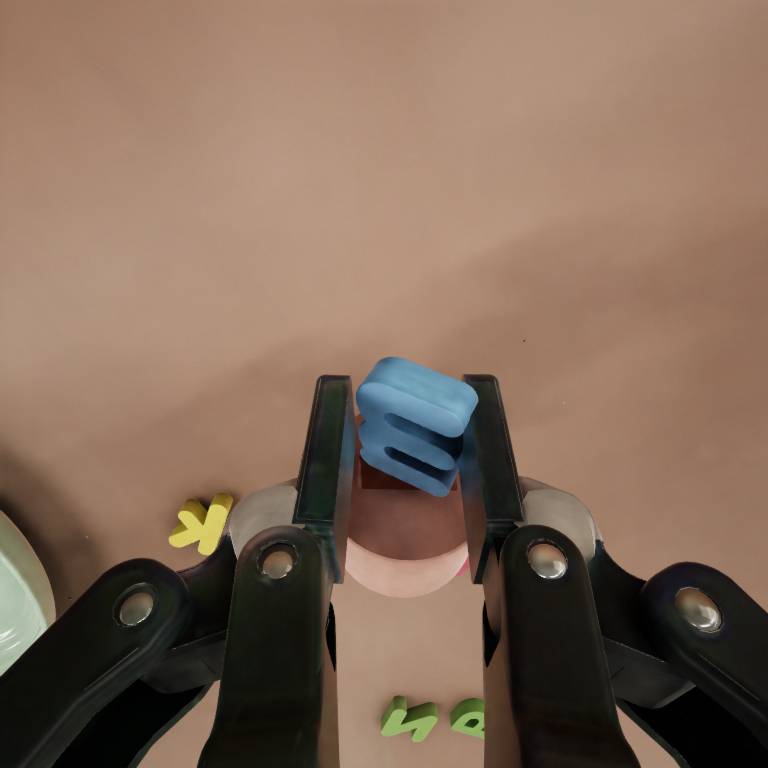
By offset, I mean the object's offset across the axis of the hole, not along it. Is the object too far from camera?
No
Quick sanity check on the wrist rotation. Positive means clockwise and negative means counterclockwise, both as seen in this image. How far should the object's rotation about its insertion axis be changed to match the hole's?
-27.0°
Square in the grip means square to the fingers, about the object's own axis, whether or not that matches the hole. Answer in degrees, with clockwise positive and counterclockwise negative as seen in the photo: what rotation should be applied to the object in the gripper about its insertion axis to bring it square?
-27.3°
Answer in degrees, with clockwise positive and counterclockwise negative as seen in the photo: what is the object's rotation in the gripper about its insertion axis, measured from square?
+27.3°
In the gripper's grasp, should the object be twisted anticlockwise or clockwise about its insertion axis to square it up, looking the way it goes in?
Anticlockwise
